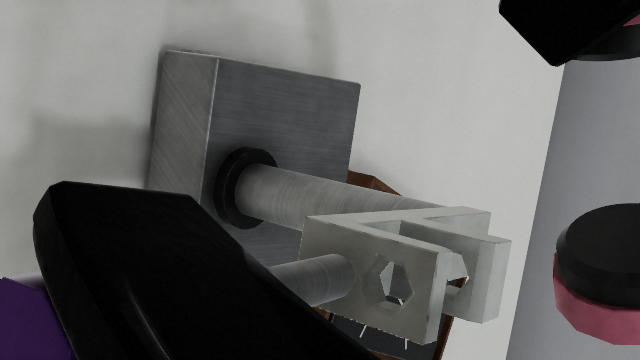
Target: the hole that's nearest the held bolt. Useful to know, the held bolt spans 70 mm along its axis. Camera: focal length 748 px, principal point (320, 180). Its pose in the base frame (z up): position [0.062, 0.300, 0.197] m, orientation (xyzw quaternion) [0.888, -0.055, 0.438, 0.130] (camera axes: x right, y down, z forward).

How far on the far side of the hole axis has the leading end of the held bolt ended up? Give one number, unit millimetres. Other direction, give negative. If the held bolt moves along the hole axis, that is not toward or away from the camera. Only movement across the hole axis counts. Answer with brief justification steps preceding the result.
Leading end at (343, 274), hole at (385, 285)
Gap along the axis ≈ 10.4 mm
Pushed straight in, it lands at (373, 268)
Its miss has a component of 8.9 px farther from the camera
Scale that way ≈ 4.34 px/mm
Offset = 8.9 / 4.34 = 2.1 mm
So: 2.1

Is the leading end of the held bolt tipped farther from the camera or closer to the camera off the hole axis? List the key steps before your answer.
If it were straight, the held bolt would be seen about 35° from end-on
It's seen about 30° from end-on
Its tail end leans 35 - 30 = 5° closer to the camera, so its leading end points farther from the camera
So: Farther

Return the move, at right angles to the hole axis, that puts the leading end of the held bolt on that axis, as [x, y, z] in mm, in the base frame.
[-0.5, -2.4, 3.4]

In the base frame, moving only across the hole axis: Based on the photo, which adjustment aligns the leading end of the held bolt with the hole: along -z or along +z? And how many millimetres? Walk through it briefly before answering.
Move down in the image ≈ 3.6 mm, along [-0.20, -0.89, 0.41]
Move farther from the camera ≈ -2.0 mm, along [-0.09, -0.40, -0.91]
z: 3.6 × 0.41 + -2.0 × -0.91 = 3.3 mm
So: 3.3 mm +z

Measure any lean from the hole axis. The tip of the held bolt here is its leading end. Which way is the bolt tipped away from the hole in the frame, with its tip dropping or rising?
rising

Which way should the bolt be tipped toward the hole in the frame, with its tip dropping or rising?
dropping

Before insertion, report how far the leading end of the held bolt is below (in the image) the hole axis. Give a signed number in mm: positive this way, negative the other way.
-3.6

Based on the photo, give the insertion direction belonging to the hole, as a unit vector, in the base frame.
[0.98, -0.22, 0.00]

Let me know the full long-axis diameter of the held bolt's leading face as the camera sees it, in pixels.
37

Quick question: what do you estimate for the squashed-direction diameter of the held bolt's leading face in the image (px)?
32

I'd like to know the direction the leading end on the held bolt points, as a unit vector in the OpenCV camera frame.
[0.51, -0.02, 0.86]

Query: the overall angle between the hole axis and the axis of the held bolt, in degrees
5
